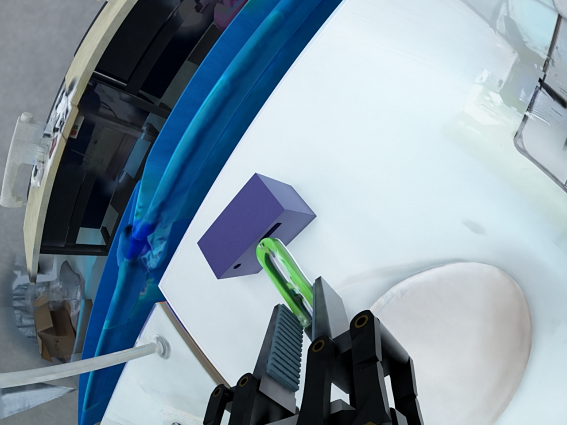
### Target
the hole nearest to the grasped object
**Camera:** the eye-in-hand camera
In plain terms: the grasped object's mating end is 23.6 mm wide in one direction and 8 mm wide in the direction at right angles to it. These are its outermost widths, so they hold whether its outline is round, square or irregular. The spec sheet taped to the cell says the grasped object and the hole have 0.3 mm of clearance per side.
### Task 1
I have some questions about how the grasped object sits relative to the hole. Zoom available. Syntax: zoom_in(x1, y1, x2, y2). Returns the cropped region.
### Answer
zoom_in(190, 180, 350, 340)
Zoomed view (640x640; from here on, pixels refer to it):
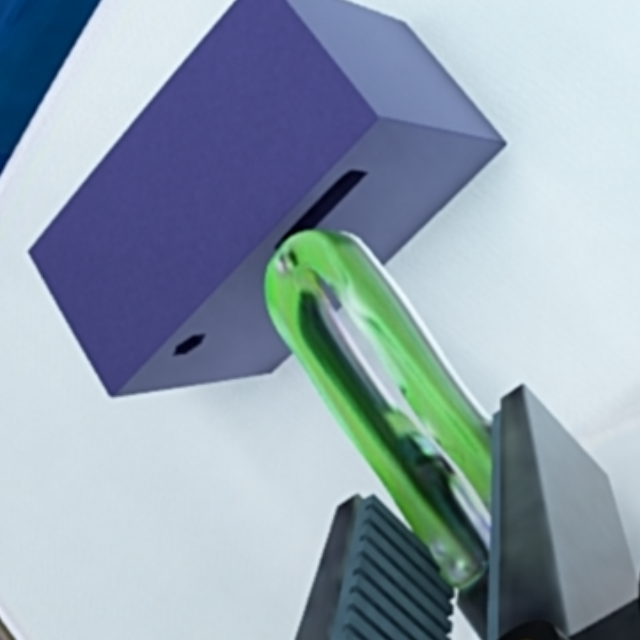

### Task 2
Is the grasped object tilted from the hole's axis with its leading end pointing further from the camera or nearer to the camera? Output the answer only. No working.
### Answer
Further

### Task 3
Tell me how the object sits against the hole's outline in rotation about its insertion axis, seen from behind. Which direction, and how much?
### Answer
Counterclockwise, 4.2 degrees

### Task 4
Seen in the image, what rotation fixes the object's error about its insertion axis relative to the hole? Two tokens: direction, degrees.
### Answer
clockwise 4.2

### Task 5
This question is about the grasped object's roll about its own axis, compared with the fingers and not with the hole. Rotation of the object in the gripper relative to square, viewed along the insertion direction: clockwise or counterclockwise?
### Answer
Counterclockwise

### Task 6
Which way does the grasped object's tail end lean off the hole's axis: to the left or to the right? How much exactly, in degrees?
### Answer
Left, 1.3 deg

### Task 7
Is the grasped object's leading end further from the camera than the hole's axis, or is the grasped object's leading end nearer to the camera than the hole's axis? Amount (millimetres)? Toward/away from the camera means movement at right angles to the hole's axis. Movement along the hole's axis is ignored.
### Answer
Nearer, 9.9 mm

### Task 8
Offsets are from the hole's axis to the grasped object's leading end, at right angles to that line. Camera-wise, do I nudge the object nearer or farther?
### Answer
farther
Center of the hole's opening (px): (318, 211)
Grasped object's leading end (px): (291, 245)
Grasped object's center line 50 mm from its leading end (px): (442, 468)
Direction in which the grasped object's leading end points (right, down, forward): [-0.54, -0.71, 0.45]
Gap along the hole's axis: 6.3 mm
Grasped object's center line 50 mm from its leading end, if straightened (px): (449, 466)
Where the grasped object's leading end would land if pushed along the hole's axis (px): (273, 219)
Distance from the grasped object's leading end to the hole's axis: 12.7 mm
